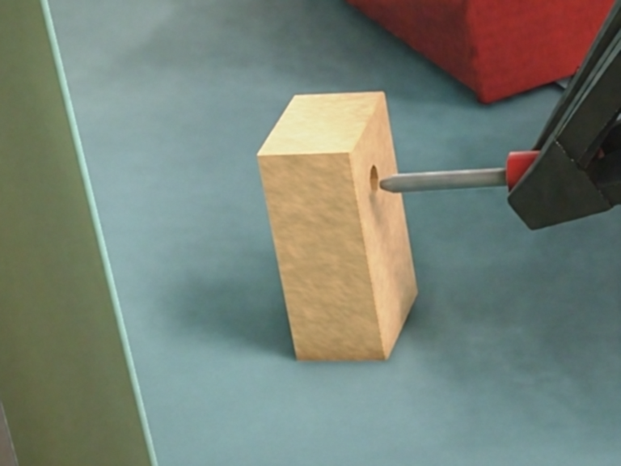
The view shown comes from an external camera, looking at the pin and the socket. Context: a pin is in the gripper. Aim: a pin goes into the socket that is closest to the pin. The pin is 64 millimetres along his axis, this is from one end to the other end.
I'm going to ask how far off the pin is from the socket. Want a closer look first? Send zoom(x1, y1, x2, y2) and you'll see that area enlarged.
zoom(330, 120, 490, 280)
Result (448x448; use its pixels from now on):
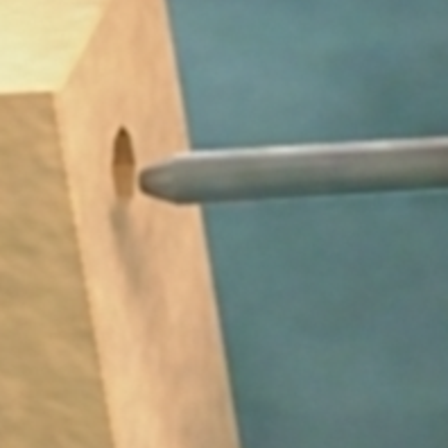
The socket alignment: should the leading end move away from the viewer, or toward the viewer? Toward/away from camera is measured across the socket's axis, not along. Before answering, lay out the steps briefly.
Leading end at (139, 182), socket at (123, 168)
Gap along the axis ≈ 4.1 mm
Pushed straight in, it lands at (100, 183)
Its miss has a component of 23.3 px toward the viewer
Scale that way ≈ 2.78 px/mm
Offset = 23.3 / 2.78 = 8.4 mm
So: away
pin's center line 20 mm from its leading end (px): (331, 171)
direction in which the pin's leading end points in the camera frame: [-0.96, 0.05, 0.26]
